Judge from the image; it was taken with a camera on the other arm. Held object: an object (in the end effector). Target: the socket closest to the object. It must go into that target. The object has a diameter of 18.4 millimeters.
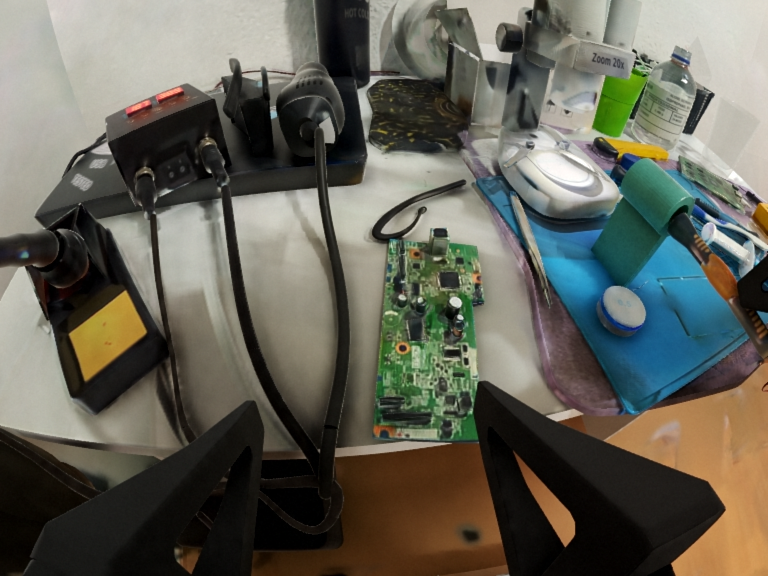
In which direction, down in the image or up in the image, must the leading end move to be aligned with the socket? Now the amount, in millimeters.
up, 3.2 mm
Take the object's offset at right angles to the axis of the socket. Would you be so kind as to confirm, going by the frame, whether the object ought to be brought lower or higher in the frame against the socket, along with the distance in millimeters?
Higher, 3.2 mm
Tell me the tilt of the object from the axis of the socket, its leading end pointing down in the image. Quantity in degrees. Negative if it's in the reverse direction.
-2
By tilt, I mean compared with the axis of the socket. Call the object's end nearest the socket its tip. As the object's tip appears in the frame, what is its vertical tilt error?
Tip tilted up
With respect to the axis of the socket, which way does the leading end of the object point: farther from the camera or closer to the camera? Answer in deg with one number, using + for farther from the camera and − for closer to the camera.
-1
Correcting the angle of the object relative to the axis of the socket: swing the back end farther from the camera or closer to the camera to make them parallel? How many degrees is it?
closer, 1 deg
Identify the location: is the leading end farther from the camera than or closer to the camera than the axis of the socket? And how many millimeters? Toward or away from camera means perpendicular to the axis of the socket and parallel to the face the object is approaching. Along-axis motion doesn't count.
closer, 1.8 mm
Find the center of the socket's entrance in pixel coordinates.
(678, 217)
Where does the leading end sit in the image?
(675, 221)
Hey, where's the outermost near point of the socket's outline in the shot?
(673, 213)
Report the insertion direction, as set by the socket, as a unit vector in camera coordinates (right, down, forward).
[-0.25, -0.74, 0.63]
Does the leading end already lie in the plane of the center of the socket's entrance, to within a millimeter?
yes
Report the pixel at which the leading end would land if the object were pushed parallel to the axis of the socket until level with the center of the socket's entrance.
(674, 220)
